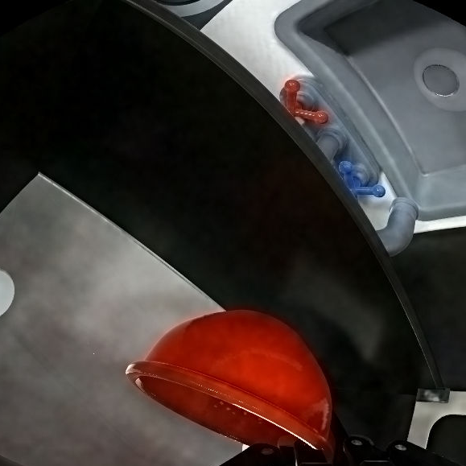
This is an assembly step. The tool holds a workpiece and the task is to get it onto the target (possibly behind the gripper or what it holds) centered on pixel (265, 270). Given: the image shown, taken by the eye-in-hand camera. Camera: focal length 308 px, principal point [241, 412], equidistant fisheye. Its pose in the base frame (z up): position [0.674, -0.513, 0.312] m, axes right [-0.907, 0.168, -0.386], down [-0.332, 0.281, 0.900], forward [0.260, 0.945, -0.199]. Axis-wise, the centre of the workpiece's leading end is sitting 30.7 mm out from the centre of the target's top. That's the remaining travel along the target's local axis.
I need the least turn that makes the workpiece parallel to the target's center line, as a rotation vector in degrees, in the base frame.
[0, 0, 0]
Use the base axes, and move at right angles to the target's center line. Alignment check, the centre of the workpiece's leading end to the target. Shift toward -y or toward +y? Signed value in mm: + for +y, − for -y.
-17.7
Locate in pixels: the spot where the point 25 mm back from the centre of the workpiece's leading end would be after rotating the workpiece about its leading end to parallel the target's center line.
[246, 376]
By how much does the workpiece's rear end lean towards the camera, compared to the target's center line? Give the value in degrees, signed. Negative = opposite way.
0
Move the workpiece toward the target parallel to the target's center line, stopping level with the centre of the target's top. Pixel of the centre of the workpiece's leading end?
[282, 293]
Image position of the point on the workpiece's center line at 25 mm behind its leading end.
[246, 376]
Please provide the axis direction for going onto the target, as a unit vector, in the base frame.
[0.00, 0.00, -1.00]
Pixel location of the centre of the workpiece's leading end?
[263, 336]
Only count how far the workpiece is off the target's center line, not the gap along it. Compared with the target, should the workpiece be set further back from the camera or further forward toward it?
Further forward
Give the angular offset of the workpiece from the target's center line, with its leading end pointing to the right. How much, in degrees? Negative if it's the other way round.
0
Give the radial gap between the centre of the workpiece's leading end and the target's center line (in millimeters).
19.7 mm
